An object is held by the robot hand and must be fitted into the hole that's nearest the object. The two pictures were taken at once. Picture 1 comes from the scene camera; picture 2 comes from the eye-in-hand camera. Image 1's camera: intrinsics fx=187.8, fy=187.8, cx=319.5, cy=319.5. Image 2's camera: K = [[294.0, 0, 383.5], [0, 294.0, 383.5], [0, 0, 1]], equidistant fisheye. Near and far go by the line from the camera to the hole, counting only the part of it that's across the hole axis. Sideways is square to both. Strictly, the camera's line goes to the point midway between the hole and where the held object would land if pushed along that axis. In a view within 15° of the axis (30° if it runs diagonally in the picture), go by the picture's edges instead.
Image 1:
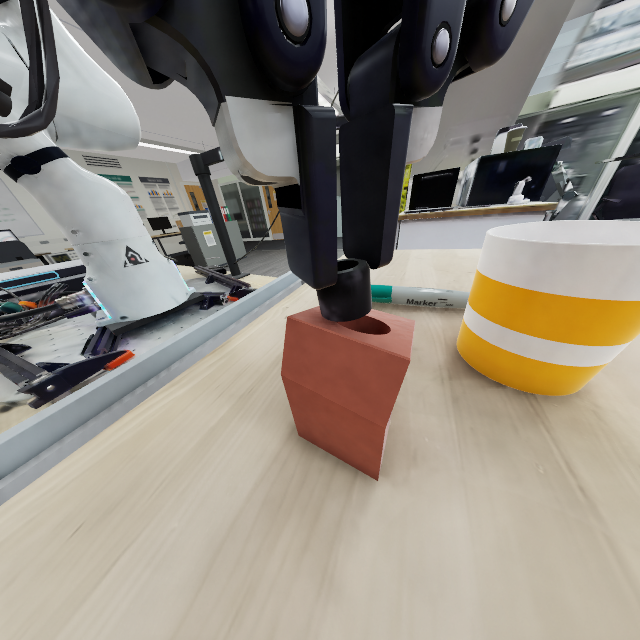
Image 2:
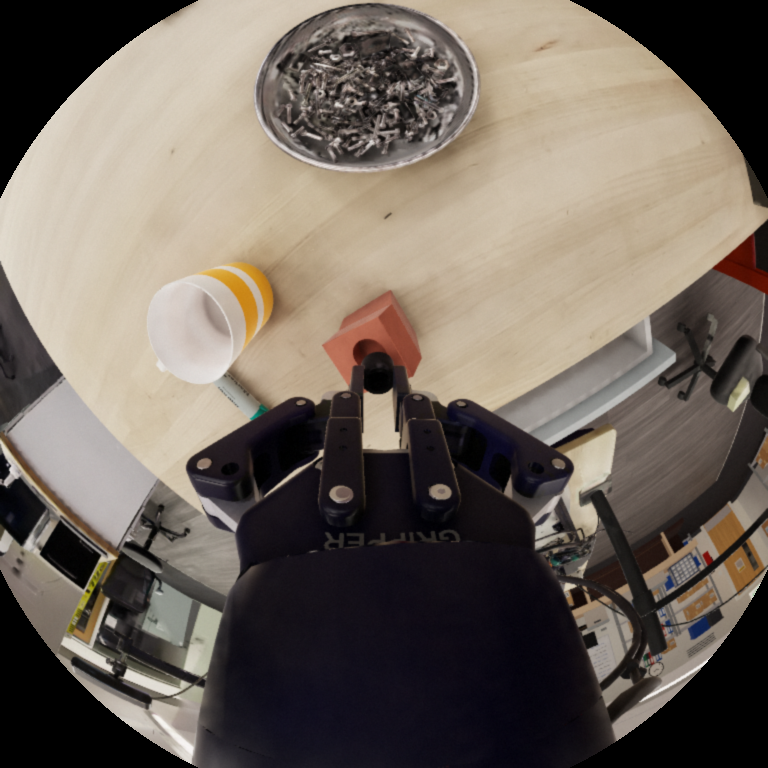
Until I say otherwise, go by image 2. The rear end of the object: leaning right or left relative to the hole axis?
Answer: Right
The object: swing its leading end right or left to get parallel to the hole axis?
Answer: Right
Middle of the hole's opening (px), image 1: (361, 322)
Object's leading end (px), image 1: (345, 308)
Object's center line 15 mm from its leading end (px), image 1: (340, 271)
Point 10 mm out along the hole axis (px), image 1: (367, 298)
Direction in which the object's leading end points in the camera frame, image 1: [0.18, 0.85, 0.49]
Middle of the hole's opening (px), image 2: (369, 355)
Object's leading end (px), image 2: (377, 366)
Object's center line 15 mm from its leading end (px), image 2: (378, 379)
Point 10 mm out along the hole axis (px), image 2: (363, 363)
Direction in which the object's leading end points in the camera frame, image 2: [-0.06, -0.57, 0.82]
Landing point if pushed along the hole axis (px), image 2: (380, 362)
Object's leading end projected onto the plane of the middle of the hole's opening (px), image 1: (343, 319)
